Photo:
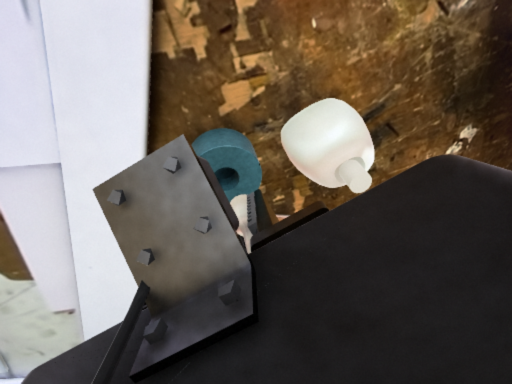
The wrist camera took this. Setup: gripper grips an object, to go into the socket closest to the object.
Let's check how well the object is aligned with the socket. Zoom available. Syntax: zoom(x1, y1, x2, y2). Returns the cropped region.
zoom(190, 140, 300, 250)
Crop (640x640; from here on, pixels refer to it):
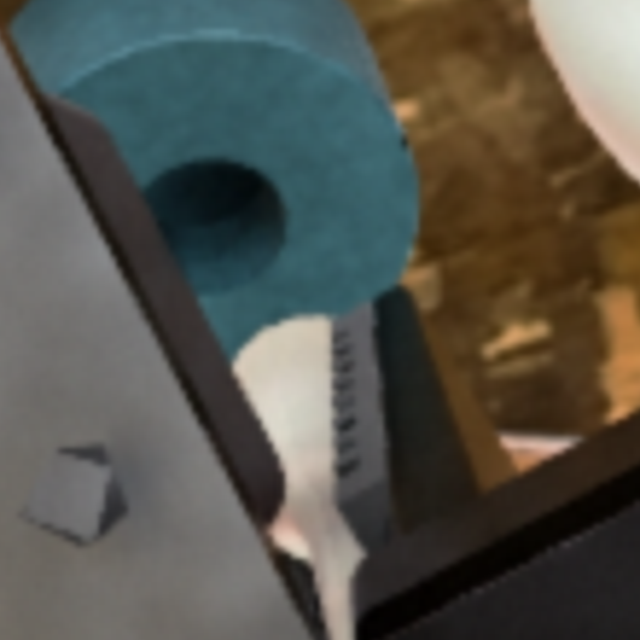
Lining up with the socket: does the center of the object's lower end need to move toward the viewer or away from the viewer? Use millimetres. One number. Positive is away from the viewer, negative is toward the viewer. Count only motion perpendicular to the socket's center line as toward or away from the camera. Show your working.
Leading end at (306, 381), socket at (208, 228)
Gap along the axis ≈ 28.7 mm
Pushed straight in, it lands at (264, 212)
Its miss has a component of 4.2 px toward the viewer
Scale that way ≈ 8.26 px/mm
Offset = 4.2 / 8.26 = 0.5 mm
Answer: 0.5
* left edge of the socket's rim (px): (127, 246)
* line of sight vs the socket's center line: 33°
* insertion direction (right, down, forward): [-0.18, -0.57, 0.80]
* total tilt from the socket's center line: 1°
